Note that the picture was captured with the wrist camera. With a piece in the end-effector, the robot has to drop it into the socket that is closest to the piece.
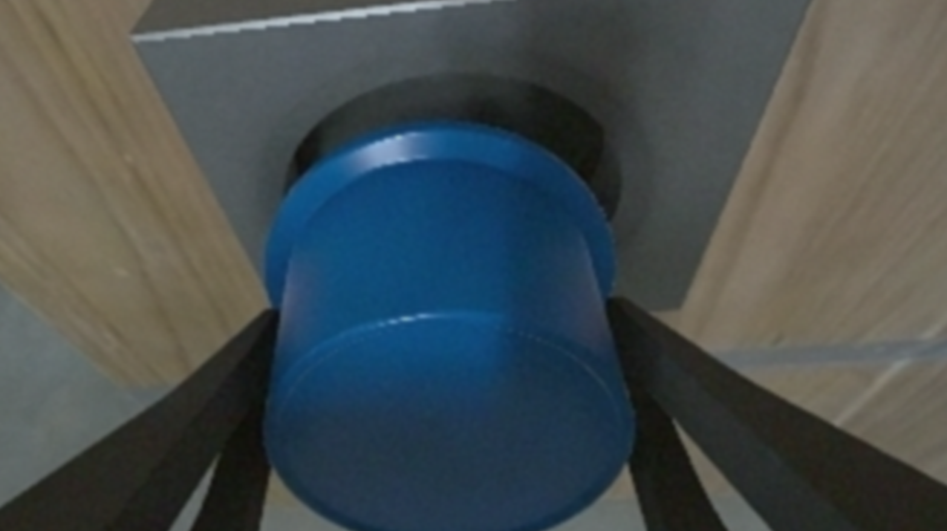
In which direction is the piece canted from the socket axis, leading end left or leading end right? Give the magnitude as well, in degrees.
Left, 1 degree
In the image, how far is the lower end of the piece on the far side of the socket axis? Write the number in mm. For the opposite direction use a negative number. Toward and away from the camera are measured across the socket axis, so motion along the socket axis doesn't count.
7
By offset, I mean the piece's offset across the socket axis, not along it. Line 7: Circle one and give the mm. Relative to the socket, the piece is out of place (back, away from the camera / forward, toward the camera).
Back, away from the camera, 7 mm
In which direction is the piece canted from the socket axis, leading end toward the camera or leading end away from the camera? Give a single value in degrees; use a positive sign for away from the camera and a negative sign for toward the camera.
16
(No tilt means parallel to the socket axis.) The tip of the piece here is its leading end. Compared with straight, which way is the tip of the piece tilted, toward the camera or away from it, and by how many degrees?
Away from the camera, 16°
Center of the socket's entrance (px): x=450, y=210
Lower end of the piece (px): x=437, y=274
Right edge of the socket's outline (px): x=619, y=201
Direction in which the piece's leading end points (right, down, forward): [0.02, -0.48, 0.88]
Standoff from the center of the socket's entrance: 14 mm
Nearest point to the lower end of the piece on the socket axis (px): x=453, y=255
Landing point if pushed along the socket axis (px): x=435, y=229
